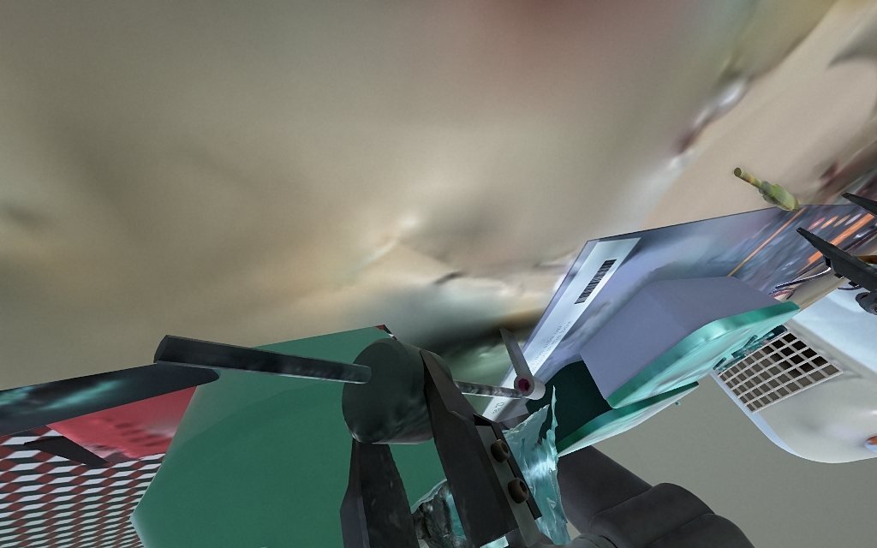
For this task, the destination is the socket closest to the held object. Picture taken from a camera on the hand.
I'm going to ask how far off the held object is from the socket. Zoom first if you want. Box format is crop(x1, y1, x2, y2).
crop(480, 330, 580, 430)
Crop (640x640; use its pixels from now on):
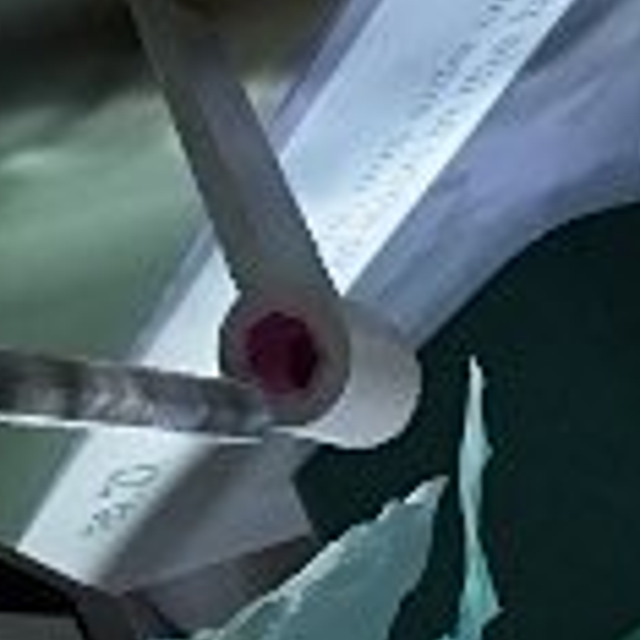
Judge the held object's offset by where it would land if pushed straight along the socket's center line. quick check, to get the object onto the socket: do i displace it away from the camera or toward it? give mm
away from the camera, 2.2 mm
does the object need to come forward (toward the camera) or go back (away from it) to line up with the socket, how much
back, 2.2 mm
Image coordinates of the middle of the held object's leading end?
(244, 413)
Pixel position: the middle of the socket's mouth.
(282, 352)
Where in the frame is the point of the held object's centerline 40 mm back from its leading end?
(60, 364)
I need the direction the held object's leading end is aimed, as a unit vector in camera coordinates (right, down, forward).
[0.61, 0.38, 0.69]
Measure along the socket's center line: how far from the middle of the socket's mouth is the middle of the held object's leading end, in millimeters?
12.2 mm
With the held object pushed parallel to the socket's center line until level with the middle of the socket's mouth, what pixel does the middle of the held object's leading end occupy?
(288, 425)
